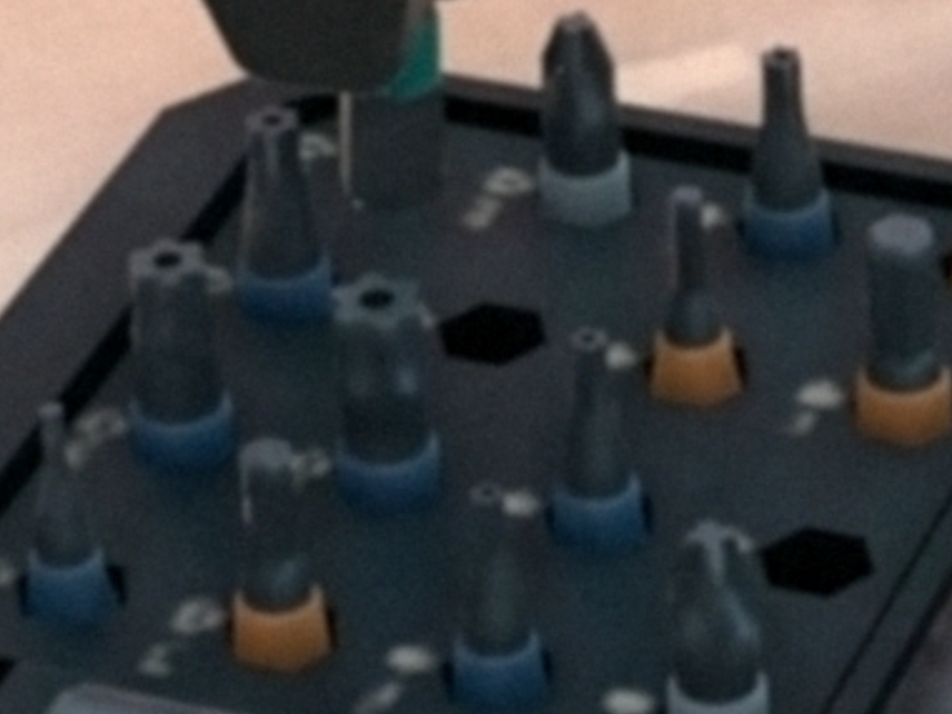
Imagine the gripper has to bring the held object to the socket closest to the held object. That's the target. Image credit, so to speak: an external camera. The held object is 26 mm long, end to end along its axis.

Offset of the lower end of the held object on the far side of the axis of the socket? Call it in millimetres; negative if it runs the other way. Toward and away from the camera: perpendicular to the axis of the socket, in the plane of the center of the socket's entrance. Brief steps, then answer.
Bottom at (391, 191), socket at (492, 334)
Gap along the axis ≈ 13.4 mm
Pushed straight in, it lands at (403, 356)
Its miss has a component of 16.1 px closer to the camera
Scale that way ≈ 8.29 px/mm
Offset = 16.1 / 8.29 = 1.9 mm
So: -1.9

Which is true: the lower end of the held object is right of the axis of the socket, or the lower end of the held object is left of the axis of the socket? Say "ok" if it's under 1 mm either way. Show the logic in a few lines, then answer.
Bottom at (391, 191), socket at (492, 334)
Gap along the axis ≈ 13.4 mm
Pushed straight in, it lands at (403, 356)
Its miss has a component of 90.4 px left
Scale that way ≈ 14.68 px/mm
Offset = 90.4 / 14.68 = 6.2 mm
So: Left

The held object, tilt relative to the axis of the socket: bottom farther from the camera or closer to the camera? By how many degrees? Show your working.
If it were straight, the held object would be seen about 57° from end-on
It's seen about 56° from end-on
Its back end leans 57 - 56 = 1° closer to the camera, so its bottom points farther from the camera
So: Farther, 1 deg

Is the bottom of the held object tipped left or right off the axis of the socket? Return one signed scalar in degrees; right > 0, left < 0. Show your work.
Bottom at (391, 191)
10 mm back along its center line: (392, 65)
If it were straight, that would be at (383, 65)
The difference has a component of 9.8 px right
At about 15.05 px/mm, that's 9.8 / 15.05 = 0.7 mm
Its back end leans asin(0.7 / 10) = 4° that way, so its bottom points left
So: -4
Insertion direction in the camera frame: [0.05, 0.86, 0.50]
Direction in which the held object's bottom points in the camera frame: [-0.02, 0.86, 0.51]
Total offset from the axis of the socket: 6.5 mm
